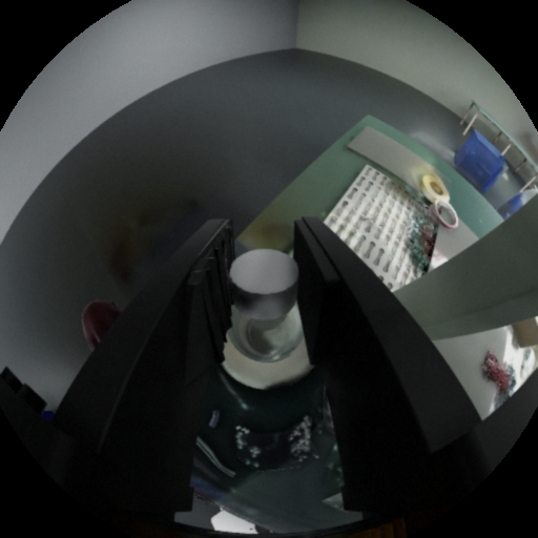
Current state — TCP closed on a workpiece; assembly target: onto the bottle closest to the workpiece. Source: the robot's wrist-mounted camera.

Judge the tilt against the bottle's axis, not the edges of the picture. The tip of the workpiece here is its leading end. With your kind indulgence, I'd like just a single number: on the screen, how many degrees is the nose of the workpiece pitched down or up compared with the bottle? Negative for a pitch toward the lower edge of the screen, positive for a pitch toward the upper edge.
-29°

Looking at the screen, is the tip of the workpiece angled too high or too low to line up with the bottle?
Too low
